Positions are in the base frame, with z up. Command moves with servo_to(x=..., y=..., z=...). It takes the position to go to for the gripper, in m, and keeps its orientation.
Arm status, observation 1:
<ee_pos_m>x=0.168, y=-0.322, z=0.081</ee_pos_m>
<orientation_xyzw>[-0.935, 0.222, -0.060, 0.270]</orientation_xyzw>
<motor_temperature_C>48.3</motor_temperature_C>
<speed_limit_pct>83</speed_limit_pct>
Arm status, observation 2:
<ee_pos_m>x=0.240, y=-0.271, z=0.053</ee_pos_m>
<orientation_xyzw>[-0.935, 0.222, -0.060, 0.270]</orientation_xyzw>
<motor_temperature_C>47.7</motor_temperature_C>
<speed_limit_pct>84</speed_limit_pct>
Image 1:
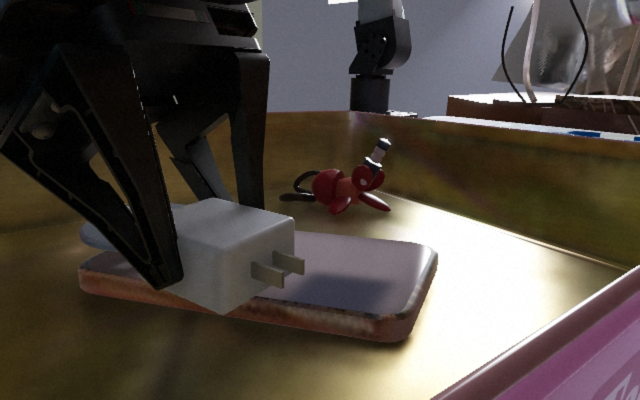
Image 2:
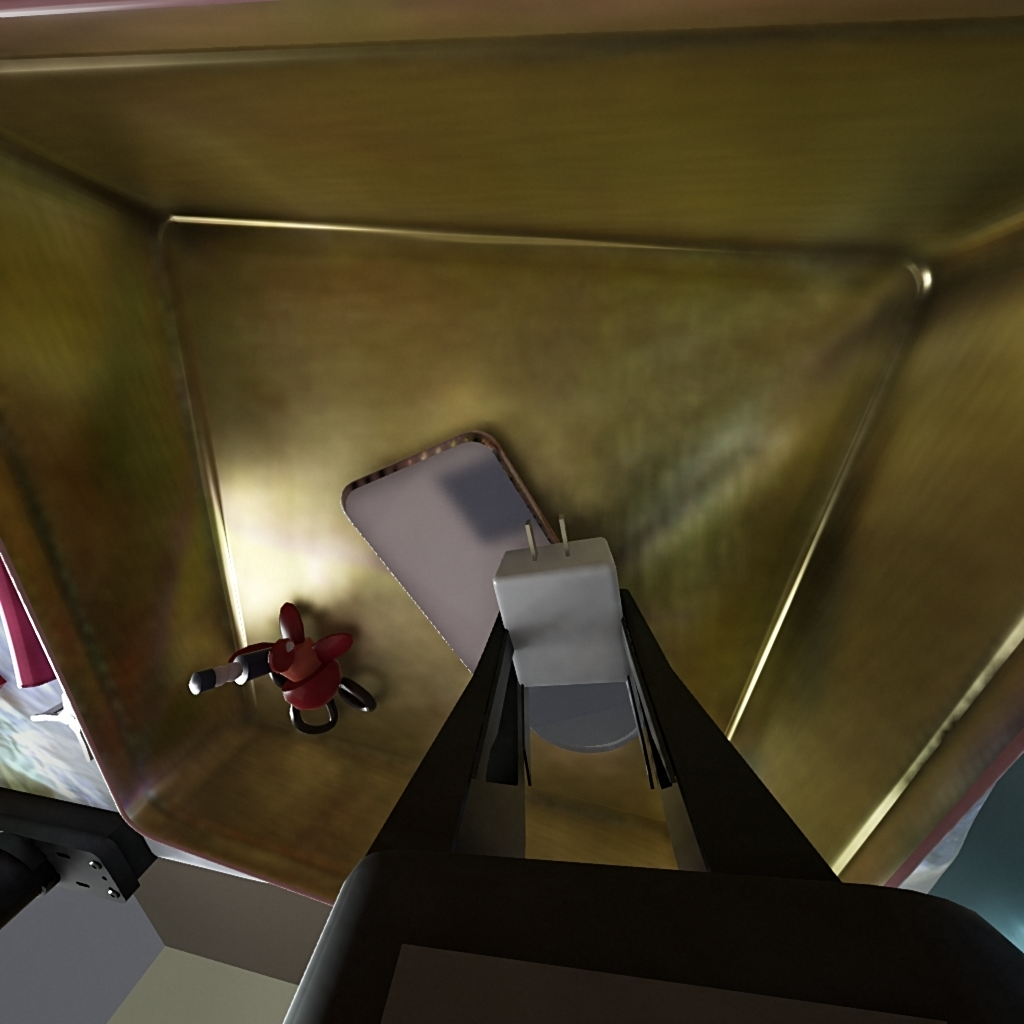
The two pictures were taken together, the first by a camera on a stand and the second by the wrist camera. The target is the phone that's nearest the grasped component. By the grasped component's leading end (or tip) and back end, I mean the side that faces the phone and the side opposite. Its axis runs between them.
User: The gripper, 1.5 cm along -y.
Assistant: servo_to(x=0.240, y=-0.286, z=0.053)
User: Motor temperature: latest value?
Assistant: 47.7 C
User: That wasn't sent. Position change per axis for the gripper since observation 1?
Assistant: x=0.072, y=0.051, z=-0.028
